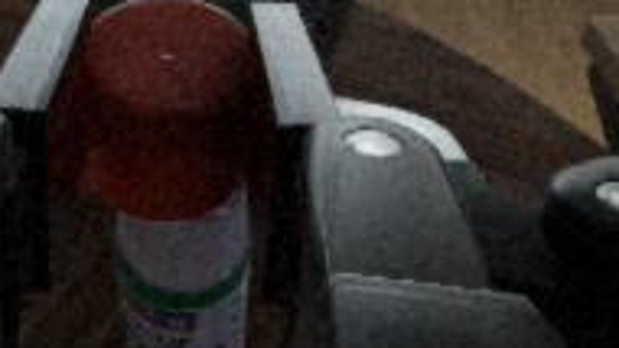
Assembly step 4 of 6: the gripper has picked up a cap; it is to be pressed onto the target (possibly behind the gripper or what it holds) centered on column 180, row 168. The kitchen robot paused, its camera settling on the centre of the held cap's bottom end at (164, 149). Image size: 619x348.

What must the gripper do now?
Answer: Swing the cap's top 3 deg to the left, pivoting on its leading end. Shift the cap 2.5 mm to the right and 5.4 mm further from the camera. Then push it straight on.
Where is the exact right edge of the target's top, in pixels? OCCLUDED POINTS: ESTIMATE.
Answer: (248, 166)
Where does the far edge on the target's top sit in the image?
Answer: (177, 116)
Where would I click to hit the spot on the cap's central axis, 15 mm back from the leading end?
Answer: (167, 83)
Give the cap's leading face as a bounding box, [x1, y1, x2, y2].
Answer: [80, 88, 248, 222]
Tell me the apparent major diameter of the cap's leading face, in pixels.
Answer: 168
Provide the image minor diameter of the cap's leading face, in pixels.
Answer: 134
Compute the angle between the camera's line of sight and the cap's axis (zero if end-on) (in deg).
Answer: 38
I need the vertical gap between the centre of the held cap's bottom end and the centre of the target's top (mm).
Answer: 12.2
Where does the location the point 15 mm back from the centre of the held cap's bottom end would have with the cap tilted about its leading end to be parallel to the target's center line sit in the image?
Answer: (160, 83)
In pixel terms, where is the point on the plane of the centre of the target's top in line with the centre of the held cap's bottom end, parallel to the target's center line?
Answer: (166, 195)
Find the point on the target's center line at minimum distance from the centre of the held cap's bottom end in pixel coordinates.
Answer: (178, 122)
